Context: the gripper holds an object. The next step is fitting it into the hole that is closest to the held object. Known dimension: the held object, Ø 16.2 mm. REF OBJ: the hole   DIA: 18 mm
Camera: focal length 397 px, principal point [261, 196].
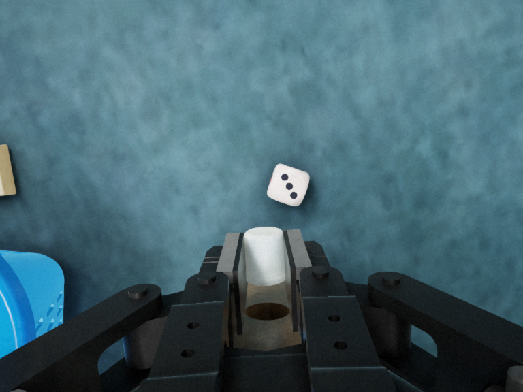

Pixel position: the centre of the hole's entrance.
[267, 310]
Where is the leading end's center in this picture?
[266, 277]
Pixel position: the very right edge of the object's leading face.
[287, 276]
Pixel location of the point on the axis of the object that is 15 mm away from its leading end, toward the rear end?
[264, 240]
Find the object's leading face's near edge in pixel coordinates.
[266, 286]
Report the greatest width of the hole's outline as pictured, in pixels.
45 px
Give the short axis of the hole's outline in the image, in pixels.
18 px
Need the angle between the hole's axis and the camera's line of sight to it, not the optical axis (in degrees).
68°
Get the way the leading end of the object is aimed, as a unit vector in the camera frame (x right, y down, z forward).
[0.05, 0.98, 0.18]
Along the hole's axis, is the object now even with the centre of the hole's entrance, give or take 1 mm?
no
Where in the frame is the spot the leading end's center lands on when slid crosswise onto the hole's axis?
[266, 274]
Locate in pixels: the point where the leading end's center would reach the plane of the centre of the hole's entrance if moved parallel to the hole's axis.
[266, 314]
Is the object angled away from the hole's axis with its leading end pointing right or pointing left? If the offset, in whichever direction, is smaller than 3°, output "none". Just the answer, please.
none
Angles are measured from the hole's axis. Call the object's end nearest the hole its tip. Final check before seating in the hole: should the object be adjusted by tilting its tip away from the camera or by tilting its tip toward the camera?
It should be adjusted by tilting its tip 5° toward the camera.
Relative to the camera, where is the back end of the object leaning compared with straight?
Toward the camera
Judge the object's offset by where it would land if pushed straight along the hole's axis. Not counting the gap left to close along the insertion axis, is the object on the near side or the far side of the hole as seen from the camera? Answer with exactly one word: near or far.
near
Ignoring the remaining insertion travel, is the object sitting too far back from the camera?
No.
